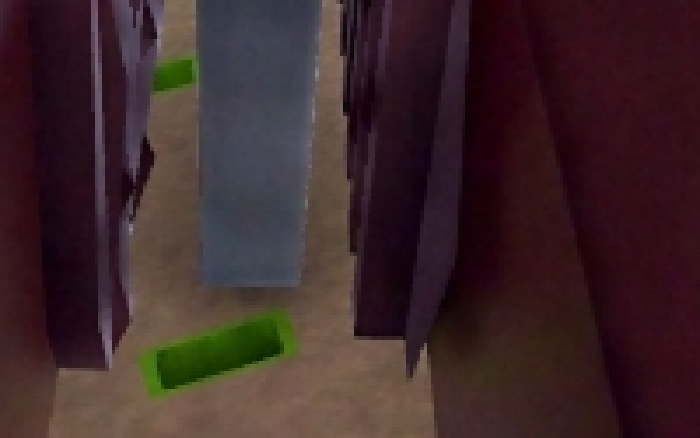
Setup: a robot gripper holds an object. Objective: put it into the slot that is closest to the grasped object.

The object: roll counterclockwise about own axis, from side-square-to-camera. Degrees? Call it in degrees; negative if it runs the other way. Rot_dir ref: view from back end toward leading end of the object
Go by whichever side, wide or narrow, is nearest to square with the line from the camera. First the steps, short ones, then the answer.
Across its leading end, its midline runs from [200, 275] to [299, 277]
Square to the camera, that would run from [200, 274] to [299, 278]
So it's rolled about 2° counterclockwise
Answer: 2
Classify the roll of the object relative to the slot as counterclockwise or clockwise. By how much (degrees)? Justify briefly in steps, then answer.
Across its leading end, its midline runs from [200, 275] to [299, 277]
Matched to the slot, that would run from [201, 286] to [297, 266]
So it's rolled about 15° clockwise
Answer: Clockwise, 15°
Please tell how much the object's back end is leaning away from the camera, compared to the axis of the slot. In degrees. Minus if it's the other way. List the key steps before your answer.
Leading end at [250, 276]
20 mm back along its center line: [258, 105]
If it were straight, that would be at [219, 103]
The difference has a component of 8.4 px towards the camera
At about 9.22 px/mm, that's 8.4 / 9.22 = 0.9 mm
Its back end leans asin(0.9 / 20) = 3° that way, so its leading end points away from the camera
Answer: -3
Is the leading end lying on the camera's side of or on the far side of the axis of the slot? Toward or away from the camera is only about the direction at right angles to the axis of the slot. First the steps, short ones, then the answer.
Leading end at [250, 276], slot at [219, 352]
Gap along the axis ≈ 1.5 mm
Pushed straight in, it lands at [252, 287]
Its miss has a component of 55.6 px away from the camera
Scale that way ≈ 10.17 px/mm
Offset = 55.6 / 10.17 = 5.5 mm
Answer: Far side
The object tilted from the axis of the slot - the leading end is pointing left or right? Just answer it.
Left
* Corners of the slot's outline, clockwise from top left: [154, 352], [273, 315], [285, 353], [162, 391]
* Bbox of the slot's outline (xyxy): [154, 315, 285, 391]
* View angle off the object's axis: 38°
